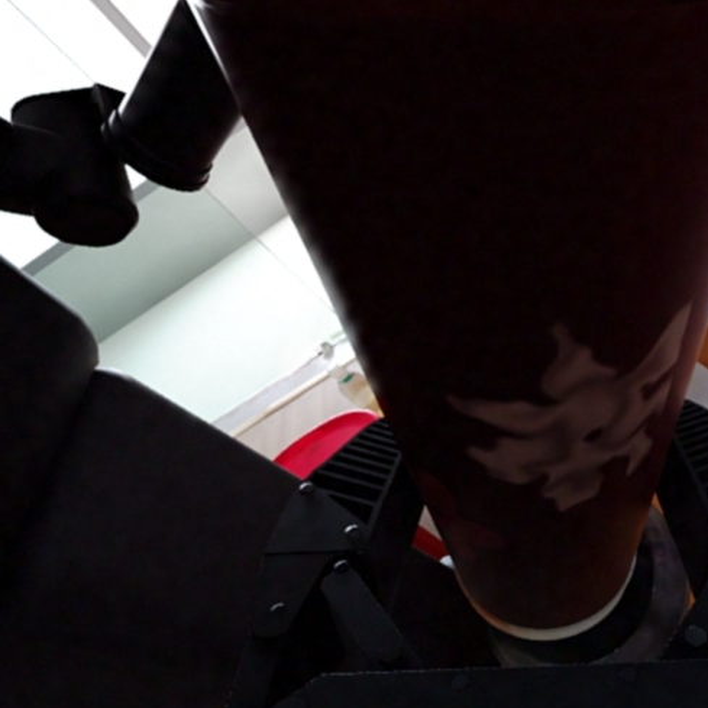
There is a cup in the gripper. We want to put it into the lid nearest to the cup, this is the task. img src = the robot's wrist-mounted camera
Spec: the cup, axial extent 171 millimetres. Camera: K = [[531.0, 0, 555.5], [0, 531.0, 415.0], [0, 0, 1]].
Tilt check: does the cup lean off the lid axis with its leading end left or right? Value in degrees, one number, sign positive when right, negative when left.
-23
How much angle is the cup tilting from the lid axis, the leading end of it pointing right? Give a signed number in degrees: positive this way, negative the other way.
-23
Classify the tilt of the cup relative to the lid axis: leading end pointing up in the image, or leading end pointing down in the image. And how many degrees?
Down, 7°
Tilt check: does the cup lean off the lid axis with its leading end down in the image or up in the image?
Down
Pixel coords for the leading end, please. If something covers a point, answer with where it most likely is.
(545, 554)
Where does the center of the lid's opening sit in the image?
(570, 574)
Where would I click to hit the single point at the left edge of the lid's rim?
(494, 585)
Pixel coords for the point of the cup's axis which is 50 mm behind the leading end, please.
(540, 473)
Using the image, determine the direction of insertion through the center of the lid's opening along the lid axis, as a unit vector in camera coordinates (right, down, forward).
[0.40, 0.54, 0.74]
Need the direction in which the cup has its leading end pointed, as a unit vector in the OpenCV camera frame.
[0.02, 0.69, 0.73]
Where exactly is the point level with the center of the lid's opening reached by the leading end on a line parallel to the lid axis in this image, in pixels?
(569, 575)
